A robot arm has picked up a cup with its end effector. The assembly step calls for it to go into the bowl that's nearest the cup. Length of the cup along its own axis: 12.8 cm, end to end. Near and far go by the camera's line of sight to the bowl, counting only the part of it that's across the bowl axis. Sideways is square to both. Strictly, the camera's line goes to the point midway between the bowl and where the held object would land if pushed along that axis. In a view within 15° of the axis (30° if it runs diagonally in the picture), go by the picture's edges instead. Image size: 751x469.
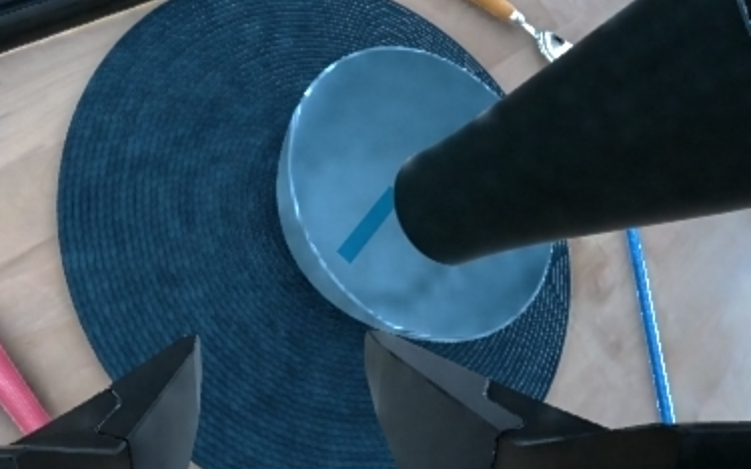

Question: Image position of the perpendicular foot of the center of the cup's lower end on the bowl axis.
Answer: (438, 180)

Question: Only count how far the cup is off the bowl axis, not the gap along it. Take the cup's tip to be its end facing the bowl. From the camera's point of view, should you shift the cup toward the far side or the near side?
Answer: The far side

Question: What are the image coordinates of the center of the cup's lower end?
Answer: (436, 210)

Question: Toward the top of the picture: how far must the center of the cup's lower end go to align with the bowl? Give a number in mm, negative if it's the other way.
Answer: 13.4

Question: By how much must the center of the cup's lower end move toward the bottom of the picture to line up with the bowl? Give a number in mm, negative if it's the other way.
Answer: -13.4

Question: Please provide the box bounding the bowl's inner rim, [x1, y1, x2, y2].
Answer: [292, 49, 551, 336]

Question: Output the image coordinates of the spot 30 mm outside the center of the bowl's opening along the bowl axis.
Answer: (475, 159)

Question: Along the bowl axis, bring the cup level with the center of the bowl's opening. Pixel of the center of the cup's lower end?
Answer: (430, 212)

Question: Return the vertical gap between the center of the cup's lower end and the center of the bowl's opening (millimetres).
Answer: 4.6 mm

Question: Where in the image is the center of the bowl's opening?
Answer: (432, 183)

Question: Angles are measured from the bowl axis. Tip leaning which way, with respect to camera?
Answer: Toward the camera.

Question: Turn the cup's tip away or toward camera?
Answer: away

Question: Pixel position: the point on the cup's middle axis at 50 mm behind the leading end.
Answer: (529, 170)
